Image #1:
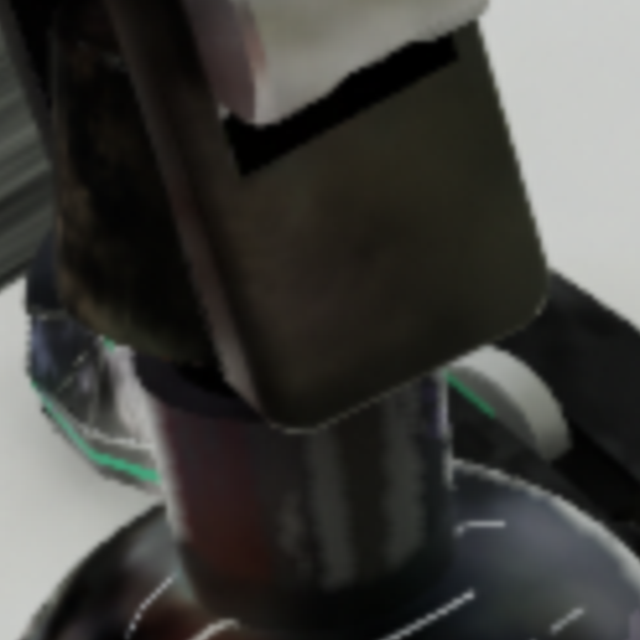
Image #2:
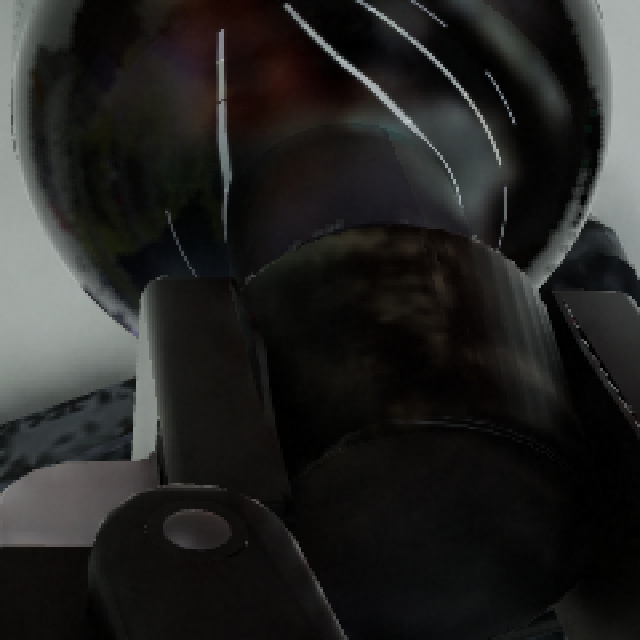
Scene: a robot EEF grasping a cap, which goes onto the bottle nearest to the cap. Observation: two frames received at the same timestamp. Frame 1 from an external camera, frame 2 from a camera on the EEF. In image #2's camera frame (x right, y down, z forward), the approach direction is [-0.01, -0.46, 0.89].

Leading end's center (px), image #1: (248, 287)
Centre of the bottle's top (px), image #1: (286, 340)
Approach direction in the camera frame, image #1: [0.09, 0.88, 0.47]
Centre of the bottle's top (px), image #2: (372, 336)
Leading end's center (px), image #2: (378, 350)
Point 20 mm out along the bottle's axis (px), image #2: (414, 491)
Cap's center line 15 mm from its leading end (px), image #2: (407, 492)
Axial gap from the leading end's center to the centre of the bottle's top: 5.5 mm
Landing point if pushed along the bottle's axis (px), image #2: (367, 311)
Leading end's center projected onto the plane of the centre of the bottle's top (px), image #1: (258, 354)
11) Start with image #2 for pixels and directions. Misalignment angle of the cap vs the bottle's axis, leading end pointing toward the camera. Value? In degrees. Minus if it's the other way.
9
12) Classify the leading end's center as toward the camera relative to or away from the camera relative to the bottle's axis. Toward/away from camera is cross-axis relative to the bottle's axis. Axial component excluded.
Toward
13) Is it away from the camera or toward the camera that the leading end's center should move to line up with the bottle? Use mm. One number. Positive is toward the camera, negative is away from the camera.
-2.6
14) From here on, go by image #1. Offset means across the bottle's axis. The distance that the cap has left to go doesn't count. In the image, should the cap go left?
No
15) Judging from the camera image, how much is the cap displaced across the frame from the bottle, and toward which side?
2.1 mm toward the left
